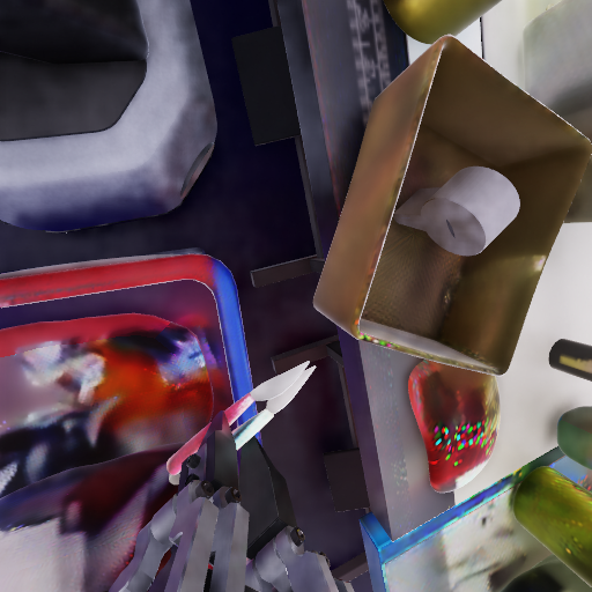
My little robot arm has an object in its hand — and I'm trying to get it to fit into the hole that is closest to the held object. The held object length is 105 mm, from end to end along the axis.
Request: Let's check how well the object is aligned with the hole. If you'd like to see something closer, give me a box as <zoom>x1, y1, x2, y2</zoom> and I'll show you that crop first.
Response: <zoom>200, 160, 530, 490</zoom>
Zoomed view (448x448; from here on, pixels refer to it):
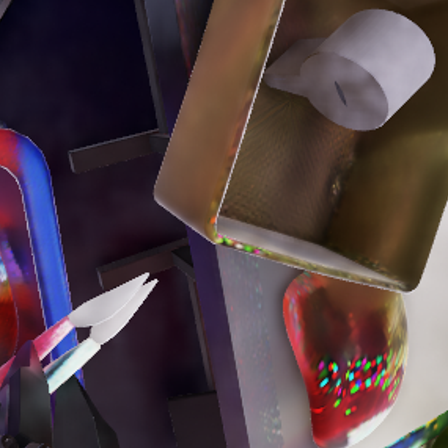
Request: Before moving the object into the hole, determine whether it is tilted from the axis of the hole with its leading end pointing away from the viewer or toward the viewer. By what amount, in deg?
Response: 15° toward
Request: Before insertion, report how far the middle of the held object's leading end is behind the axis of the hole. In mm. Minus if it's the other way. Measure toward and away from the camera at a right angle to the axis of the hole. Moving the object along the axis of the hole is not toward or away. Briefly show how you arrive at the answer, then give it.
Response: Leading end at (153, 276), hole at (340, 93)
Gap along the axis ≈ 106.5 mm
Pushed straight in, it lands at (334, 98)
Its miss has a component of 7.0 px away from the viewer
Scale that way ≈ 1.52 px/mm
Offset = 7.0 / 1.52 = 4.6 mm
Answer: 4.6
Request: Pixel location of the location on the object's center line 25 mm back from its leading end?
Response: (105, 316)
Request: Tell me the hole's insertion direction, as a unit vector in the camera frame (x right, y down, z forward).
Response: [0.72, -0.68, 0.14]
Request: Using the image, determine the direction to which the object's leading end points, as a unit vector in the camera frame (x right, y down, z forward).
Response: [0.74, -0.66, -0.13]
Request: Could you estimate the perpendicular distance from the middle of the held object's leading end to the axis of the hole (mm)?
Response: 4.7
